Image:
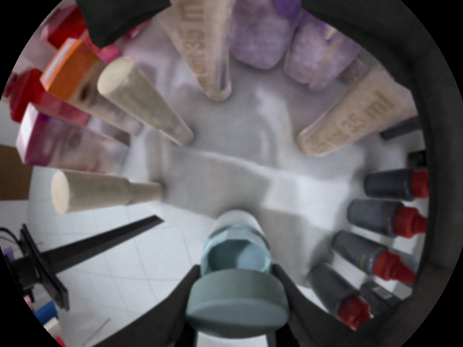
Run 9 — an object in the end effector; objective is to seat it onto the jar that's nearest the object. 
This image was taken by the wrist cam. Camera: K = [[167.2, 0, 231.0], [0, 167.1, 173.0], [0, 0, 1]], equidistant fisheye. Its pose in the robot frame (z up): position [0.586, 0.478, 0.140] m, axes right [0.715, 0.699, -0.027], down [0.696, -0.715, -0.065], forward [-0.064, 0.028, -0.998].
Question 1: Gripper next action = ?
Swing the object's back end 18 degrees to the near side, pivoting on its leading end. Shift the object 9.8 mm to the near side. Then slide it straight on.
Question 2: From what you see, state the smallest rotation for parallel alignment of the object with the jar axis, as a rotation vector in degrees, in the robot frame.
[-12, -14, 0]
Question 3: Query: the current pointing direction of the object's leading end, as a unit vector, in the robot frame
[-0.23, 0.21, -0.95]
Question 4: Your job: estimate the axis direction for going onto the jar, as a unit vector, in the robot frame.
[0.00, 0.00, -1.00]
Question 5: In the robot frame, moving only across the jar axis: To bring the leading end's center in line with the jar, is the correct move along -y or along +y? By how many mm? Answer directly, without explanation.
+y, 6.6 mm
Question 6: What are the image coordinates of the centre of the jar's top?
(236, 269)
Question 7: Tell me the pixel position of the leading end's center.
(237, 295)
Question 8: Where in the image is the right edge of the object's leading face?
(282, 292)
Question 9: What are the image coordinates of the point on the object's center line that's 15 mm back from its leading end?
(238, 323)
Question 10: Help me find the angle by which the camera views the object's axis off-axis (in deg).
57 degrees
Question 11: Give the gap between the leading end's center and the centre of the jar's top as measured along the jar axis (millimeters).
9.7 mm
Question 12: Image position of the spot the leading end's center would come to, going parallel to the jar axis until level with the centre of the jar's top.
(237, 284)
